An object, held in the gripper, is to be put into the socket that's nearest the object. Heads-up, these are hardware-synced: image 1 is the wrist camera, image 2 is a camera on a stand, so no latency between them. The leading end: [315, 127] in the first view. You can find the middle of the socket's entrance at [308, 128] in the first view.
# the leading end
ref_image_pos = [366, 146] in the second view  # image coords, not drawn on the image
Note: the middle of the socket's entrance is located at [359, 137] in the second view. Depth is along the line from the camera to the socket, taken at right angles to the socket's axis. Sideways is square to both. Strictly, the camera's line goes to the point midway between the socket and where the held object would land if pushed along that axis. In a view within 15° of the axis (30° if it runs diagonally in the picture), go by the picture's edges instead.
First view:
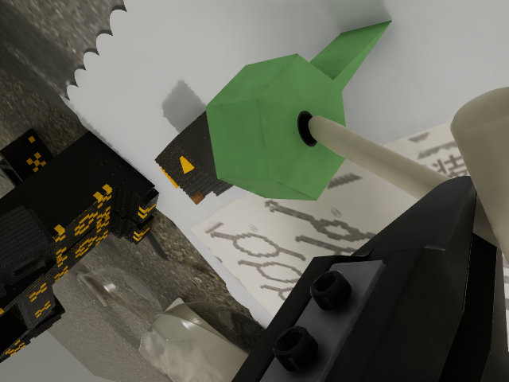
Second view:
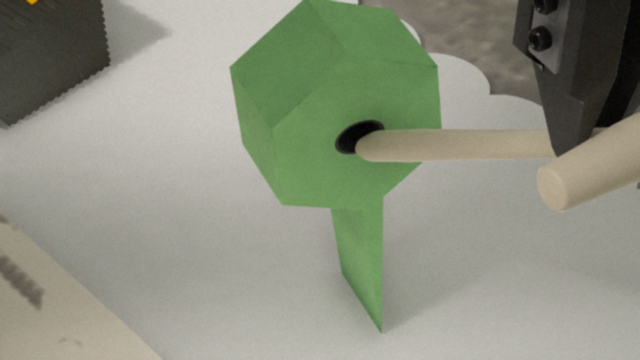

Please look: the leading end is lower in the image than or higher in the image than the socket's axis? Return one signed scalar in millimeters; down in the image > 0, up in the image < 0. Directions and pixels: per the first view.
-0.5
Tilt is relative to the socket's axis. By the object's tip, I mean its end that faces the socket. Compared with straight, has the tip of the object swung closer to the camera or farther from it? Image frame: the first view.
farther
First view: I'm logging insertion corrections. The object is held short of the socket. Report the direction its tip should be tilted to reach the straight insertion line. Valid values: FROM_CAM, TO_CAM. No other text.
TO_CAM
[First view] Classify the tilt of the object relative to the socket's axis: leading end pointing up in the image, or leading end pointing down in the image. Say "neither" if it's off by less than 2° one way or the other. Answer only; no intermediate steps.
Up
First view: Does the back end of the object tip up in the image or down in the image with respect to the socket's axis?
Down
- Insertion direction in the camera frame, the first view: [-0.69, -0.02, 0.72]
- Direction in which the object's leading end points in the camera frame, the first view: [-0.17, -0.27, 0.95]
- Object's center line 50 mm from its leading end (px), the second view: [457, 145]
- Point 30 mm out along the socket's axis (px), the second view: [406, 201]
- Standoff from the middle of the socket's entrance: 3.9 mm
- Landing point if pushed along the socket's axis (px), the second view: [360, 138]
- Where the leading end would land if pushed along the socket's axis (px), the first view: [308, 127]
